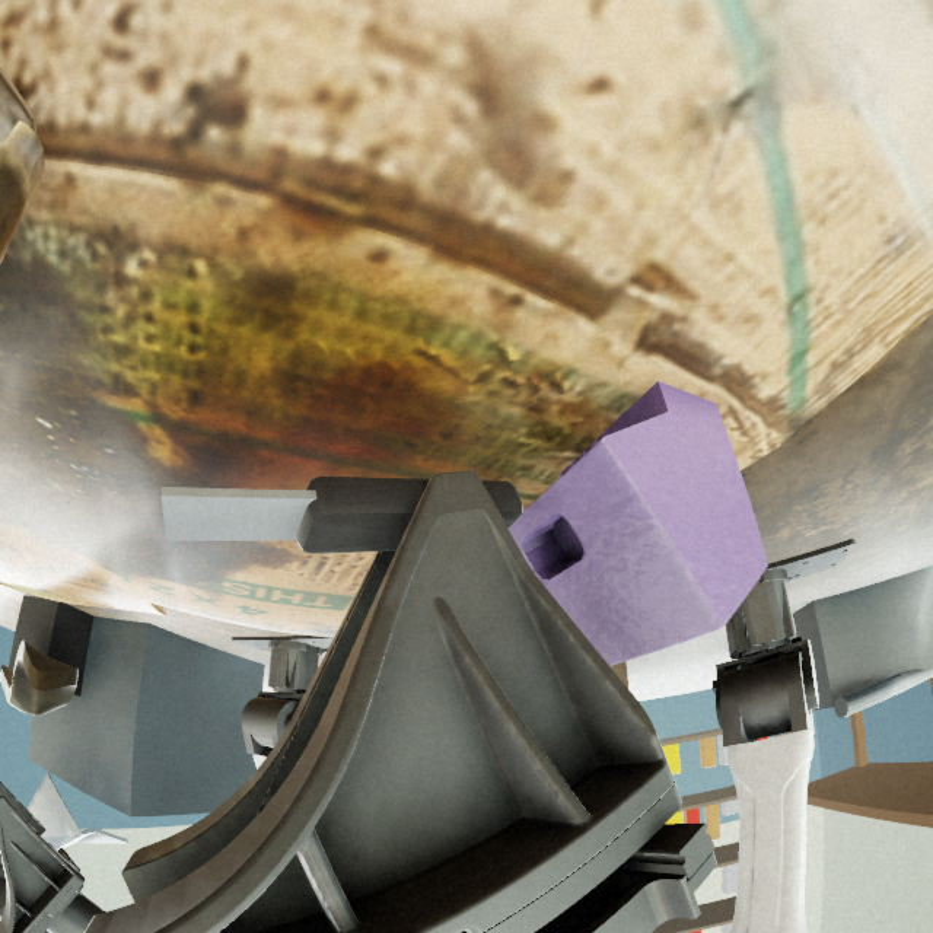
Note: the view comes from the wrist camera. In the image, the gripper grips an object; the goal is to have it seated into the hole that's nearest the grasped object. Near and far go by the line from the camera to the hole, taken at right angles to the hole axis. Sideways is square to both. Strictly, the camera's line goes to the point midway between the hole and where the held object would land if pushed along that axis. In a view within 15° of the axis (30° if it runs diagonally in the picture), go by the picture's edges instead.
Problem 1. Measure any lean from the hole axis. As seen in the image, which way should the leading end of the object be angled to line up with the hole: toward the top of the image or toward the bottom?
top
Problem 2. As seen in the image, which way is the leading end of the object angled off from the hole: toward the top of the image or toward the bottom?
bottom
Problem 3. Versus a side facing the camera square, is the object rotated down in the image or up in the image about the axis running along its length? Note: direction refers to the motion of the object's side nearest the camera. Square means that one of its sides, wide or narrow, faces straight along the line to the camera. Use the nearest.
up
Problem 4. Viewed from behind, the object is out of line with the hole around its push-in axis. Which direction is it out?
Counterclockwise
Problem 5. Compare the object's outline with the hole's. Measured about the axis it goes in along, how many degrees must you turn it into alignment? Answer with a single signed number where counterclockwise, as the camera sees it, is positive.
-5 degrees
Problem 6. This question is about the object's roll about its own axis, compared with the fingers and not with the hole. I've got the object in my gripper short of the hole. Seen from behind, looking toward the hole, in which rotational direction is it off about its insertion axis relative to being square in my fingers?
Counter-clockwise
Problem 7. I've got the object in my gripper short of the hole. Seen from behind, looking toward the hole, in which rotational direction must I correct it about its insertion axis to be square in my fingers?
Clockwise
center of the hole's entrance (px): (551, 548)
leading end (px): (505, 513)
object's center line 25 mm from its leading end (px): (425, 515)
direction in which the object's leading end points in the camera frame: [0.84, 0.04, 0.55]
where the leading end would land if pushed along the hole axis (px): (537, 499)
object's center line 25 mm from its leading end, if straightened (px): (431, 546)
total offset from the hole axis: 15 mm
